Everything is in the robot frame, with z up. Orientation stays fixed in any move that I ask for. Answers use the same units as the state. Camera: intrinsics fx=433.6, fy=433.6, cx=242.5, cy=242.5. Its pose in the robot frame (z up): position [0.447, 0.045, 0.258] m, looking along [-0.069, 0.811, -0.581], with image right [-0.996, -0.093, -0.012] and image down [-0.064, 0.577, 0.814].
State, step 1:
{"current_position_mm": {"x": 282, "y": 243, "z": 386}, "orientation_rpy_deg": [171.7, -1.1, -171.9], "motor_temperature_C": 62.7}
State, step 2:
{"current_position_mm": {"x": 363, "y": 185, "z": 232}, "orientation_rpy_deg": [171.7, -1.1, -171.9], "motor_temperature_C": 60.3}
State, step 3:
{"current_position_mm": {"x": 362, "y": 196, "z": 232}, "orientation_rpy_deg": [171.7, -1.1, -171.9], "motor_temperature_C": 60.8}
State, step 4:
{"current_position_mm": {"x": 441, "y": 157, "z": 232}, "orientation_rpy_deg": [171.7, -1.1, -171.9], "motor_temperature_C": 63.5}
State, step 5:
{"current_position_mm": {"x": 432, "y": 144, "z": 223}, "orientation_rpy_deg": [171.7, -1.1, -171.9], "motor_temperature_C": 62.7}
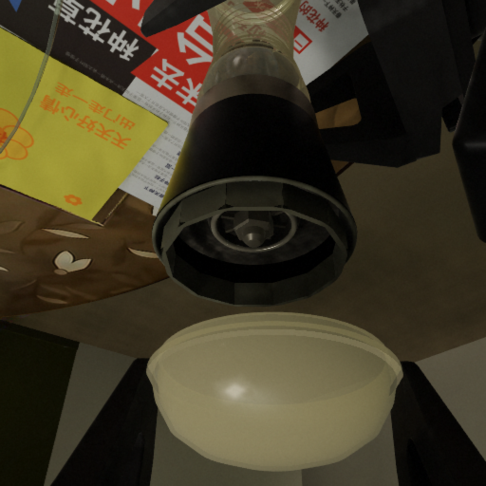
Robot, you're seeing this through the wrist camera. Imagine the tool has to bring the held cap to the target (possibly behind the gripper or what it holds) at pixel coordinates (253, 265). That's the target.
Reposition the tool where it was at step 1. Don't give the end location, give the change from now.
{"x": -150, "y": 99, "z": 163}
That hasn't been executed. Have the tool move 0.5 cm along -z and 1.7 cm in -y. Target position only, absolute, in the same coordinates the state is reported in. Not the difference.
{"x": 432, "y": 127, "z": 218}
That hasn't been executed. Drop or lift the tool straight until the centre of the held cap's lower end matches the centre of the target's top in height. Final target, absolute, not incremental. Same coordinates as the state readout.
{"x": 432, "y": 144, "z": 193}
